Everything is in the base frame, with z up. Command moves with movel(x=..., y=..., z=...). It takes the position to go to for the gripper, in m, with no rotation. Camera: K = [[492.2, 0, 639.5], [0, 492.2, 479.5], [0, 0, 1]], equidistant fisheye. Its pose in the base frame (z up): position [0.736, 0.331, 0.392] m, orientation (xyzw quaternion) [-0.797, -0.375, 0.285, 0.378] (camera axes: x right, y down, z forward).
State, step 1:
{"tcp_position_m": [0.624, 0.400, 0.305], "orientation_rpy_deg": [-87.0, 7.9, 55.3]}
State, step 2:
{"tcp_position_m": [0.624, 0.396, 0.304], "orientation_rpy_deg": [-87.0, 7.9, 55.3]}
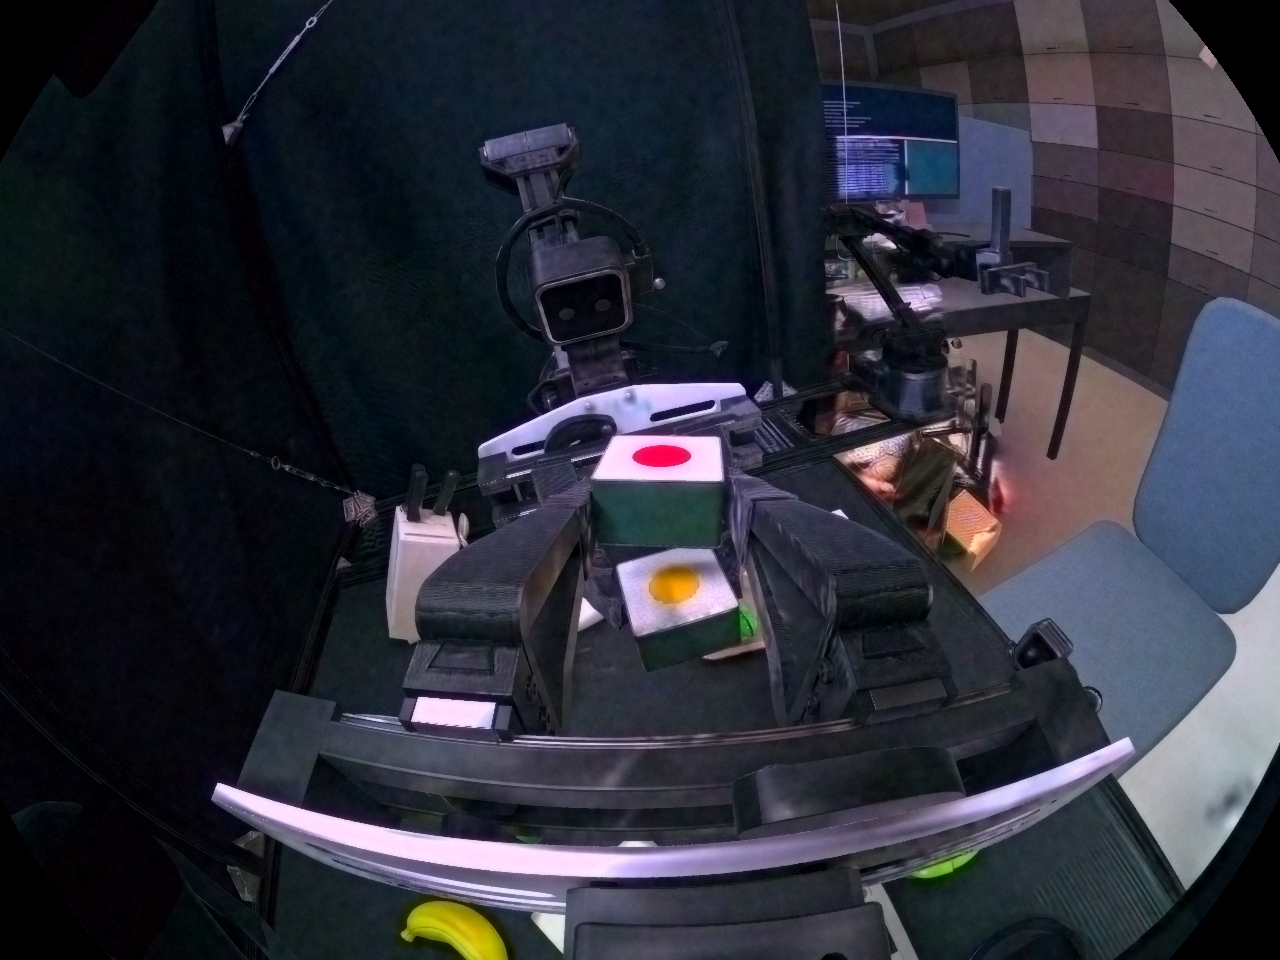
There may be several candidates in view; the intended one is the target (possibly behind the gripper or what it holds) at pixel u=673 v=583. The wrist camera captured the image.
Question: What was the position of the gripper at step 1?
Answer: [0.624, 0.400, 0.305]
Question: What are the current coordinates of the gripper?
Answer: [0.624, 0.396, 0.304]
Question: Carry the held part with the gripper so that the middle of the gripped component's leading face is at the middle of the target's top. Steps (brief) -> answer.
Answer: Now at [0.624, 0.396, 0.304]
Move by [0.003, -0.002, -0.028]
x: 0.624 + 0.003 = 0.627
y: 0.396 - 0.002 = 0.394
z: 0.304 - 0.028 = 0.276
Answer: movel(x=0.627, y=0.394, z=0.276)
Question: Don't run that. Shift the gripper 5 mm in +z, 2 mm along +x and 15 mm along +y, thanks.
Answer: movel(x=0.626, y=0.411, z=0.309)
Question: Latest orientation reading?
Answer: [-87.0, 7.9, 55.3]
